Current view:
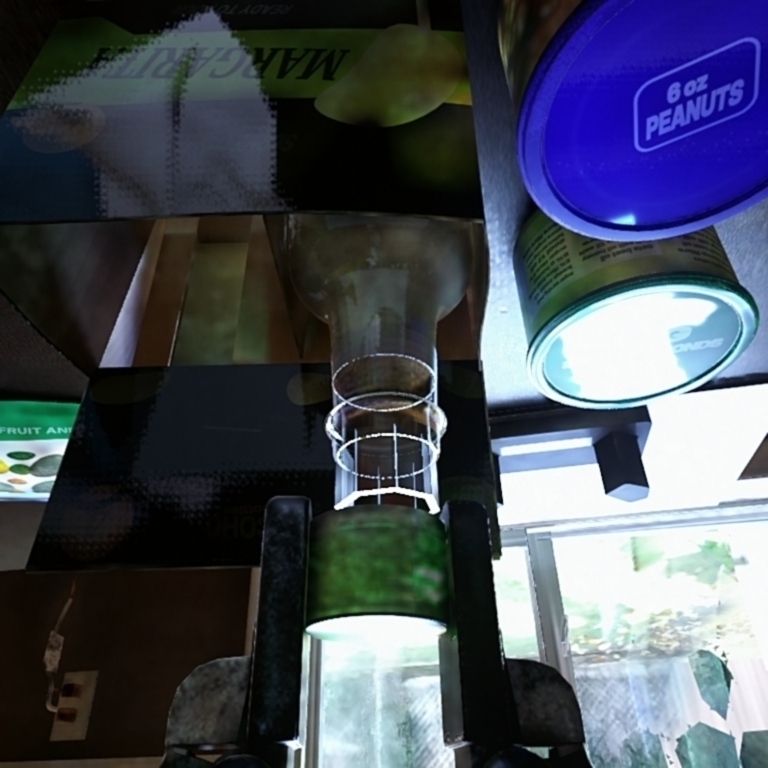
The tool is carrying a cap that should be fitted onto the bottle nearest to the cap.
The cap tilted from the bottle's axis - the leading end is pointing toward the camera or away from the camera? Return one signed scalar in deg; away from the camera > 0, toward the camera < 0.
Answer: 0
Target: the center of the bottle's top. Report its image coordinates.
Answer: (387, 508)
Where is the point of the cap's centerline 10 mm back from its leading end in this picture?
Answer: (376, 584)
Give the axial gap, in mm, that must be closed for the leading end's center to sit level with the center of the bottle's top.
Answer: 6 mm
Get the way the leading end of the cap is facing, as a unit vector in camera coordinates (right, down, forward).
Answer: [-0.01, -0.84, 0.54]
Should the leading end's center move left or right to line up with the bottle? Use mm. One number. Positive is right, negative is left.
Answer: 2
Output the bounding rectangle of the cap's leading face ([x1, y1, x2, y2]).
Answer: [306, 503, 445, 551]
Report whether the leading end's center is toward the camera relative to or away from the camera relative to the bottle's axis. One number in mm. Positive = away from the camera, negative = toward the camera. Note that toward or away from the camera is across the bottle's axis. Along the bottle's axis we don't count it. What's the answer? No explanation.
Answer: -5
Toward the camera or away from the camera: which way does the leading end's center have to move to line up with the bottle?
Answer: away
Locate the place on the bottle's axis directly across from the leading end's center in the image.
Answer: (388, 537)
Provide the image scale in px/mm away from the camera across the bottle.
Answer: 1.9
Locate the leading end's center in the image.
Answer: (376, 529)
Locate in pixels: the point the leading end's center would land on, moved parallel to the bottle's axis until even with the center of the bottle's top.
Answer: (375, 499)
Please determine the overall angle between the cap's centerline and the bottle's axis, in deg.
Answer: 1 deg
